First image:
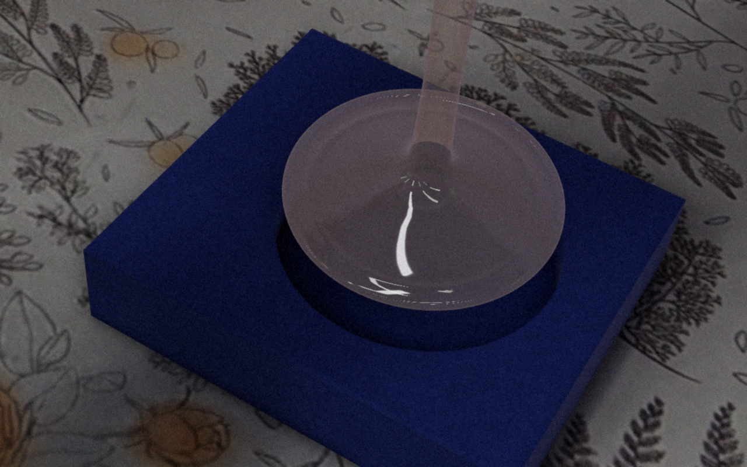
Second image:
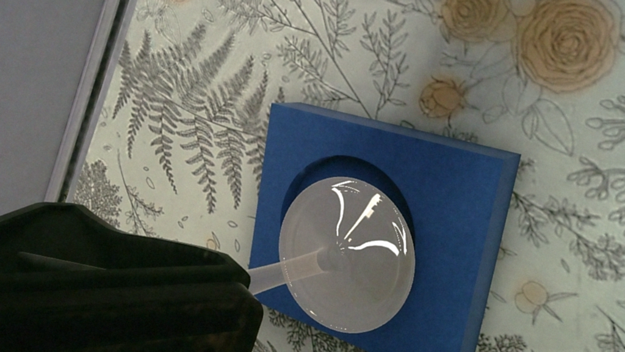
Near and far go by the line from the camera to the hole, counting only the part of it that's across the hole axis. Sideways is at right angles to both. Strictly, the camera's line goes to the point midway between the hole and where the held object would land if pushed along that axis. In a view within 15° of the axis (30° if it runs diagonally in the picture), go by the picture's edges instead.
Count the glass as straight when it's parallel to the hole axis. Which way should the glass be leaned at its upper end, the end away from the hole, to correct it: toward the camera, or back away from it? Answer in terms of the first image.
Back away from it
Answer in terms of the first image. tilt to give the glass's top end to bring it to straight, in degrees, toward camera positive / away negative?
-4°
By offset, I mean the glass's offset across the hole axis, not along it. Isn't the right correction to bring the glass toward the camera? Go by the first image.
Yes
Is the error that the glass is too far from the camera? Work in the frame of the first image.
Yes
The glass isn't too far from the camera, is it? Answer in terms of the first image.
Yes, it is.
